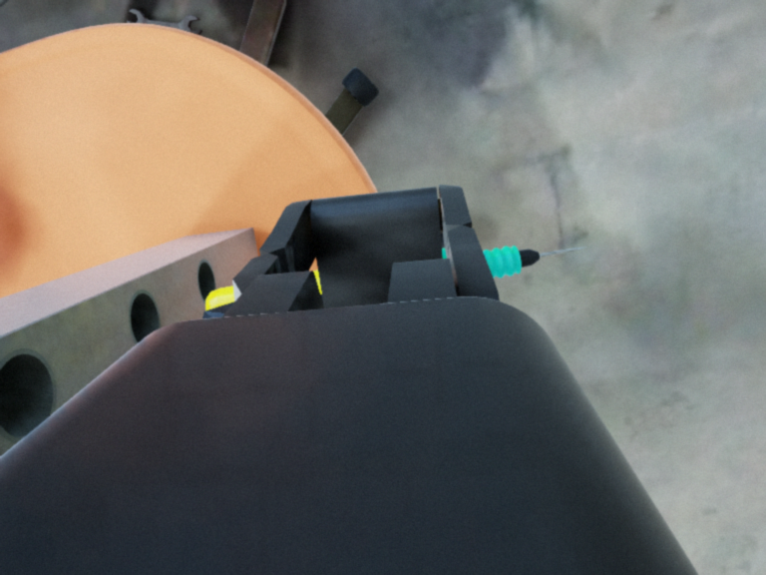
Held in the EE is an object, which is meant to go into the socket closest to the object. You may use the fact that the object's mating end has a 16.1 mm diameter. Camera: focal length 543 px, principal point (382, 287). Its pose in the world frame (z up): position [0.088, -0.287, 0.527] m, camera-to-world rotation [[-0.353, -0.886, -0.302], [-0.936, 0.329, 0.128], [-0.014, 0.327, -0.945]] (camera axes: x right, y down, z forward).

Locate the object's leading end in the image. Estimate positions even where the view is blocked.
(208, 314)
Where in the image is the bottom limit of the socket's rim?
(148, 349)
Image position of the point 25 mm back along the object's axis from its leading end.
(283, 300)
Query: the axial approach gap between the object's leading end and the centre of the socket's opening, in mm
23.5
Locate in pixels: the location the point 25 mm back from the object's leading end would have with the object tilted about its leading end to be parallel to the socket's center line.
(282, 305)
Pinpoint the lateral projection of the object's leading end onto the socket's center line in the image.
(212, 313)
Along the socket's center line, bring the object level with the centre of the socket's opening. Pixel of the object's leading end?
(139, 322)
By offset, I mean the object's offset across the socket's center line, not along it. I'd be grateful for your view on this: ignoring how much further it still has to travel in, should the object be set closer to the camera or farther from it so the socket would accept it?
farther
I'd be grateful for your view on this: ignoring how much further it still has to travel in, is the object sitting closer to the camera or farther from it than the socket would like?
closer
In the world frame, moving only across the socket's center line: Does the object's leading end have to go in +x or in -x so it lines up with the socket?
-x
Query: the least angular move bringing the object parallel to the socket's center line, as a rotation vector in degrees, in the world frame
[-8, 2, -1]
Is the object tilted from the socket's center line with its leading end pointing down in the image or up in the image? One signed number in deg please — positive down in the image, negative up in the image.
4
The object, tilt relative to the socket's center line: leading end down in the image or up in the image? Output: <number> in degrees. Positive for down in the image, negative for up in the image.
4
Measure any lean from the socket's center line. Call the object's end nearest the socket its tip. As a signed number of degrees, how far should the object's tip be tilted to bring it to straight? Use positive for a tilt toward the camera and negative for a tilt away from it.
-8°
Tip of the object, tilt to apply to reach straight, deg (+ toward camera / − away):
-8°
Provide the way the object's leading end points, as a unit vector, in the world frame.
[0.22, 0.96, 0.15]
